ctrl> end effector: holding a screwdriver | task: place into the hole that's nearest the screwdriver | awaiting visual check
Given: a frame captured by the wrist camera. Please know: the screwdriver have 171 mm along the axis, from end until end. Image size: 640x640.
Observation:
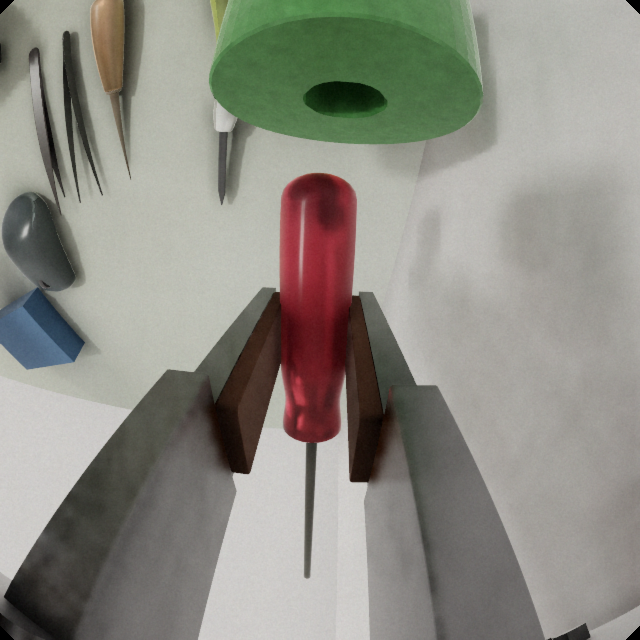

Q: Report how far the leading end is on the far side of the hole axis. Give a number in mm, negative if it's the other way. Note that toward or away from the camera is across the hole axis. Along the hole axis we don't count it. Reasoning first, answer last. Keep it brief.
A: Leading end at (320, 173), hole at (345, 101)
Gap along the axis ≈ 21.0 mm
Pushed straight in, it lands at (326, 96)
Its miss has a component of 3.4 px towards the camera
Scale that way ≈ 1.75 px/mm
Offset = 3.4 / 1.75 = 1.9 mm
Answer: -1.9
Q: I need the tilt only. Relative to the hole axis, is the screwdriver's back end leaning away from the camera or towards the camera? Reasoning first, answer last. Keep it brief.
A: If it were straight, the screwdriver would be seen about 76° from end-on
It's seen about 79° from end-on
Its back end leans 79 - 76 = 3° away from the camera, so its leading end points towards the camera
Answer: Away
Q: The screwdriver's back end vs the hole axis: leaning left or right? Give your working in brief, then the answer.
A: Leading end at (320, 173)
50 mm back along its center line: (312, 372)
If it were straight, that would be at (306, 376)
The difference has a component of 6.0 px right
At about 3.85 px/mm, that's 6.0 / 3.85 = 1.6 mm
Its back end leans asin(1.6 / 50) = 2° that way, so its leading end points left
Answer: Right
